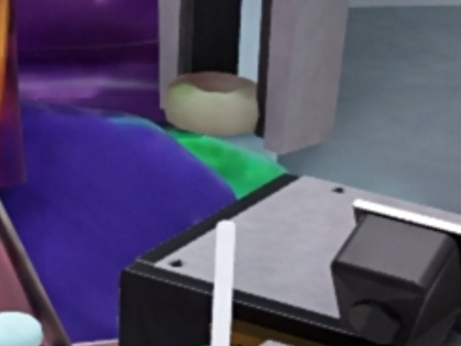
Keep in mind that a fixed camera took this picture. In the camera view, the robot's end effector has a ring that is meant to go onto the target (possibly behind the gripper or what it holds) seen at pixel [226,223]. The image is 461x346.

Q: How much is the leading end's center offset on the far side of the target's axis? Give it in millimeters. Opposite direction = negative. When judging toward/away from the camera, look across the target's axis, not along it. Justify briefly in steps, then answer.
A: Leading end at x=214, y=124, target at x=226, y=223
Gap along the axis ≈ 17.3 mm
Pushed straight on, it lands at x=209, y=215
Its miss has a component of 7.5 px to the far side
Scale that way ≈ 2.17 px/mm
Offset = 7.5 / 2.17 = 3.5 mm
Answer: 3.5
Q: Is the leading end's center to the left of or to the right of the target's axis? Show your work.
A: Leading end at x=214, y=124, target at x=226, y=223
Gap along the axis ≈ 17.3 mm
Pushed straight on, it lands at x=209, y=215
Its miss has a component of 17.5 px left
Scale that way ≈ 5.67 px/mm
Offset = 17.5 / 5.67 = 3.1 mm
Answer: Left
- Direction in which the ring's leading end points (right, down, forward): [-0.11, 0.92, 0.38]
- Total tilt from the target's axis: 0 degrees
